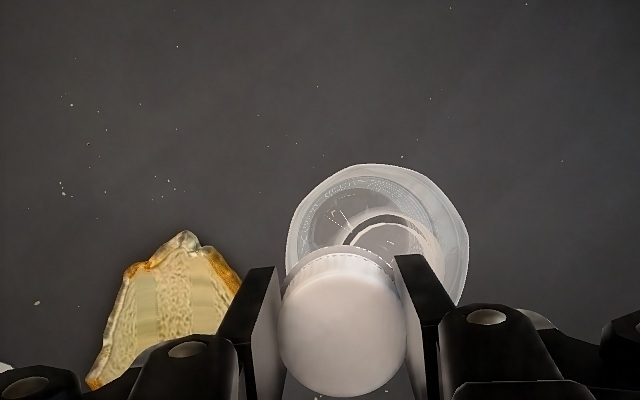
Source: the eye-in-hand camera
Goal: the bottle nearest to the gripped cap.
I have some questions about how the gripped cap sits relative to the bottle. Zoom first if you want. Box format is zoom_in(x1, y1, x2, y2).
zoom_in(130, 50, 480, 400)
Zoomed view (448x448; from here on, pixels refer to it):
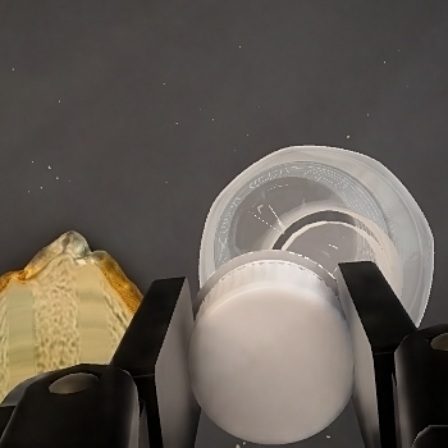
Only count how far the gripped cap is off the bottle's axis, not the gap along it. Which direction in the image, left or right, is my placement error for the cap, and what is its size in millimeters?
Left, 12.5 mm
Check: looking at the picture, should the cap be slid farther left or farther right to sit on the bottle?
Farther right
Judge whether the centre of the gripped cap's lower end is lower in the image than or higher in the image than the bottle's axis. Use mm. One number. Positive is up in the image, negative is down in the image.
-6.5
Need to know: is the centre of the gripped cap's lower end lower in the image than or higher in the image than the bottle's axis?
Lower
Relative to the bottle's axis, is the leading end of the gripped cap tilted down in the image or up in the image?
Up
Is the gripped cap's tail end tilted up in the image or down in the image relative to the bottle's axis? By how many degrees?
Down, 11 degrees
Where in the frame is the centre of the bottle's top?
[333, 278]
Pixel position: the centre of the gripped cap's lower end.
[271, 328]
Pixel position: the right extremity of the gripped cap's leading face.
[352, 328]
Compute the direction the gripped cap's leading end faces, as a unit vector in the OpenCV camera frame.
[0.03, -0.16, 0.99]
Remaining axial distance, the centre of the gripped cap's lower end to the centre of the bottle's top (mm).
Unclear from nearly end-on: probably 8 to 24 mm. A side view would help.
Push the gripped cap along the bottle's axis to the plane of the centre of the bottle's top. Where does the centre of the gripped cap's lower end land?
[269, 311]
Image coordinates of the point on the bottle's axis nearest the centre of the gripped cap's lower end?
[345, 289]
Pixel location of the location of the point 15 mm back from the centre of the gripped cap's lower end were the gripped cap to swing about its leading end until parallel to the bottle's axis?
[272, 344]
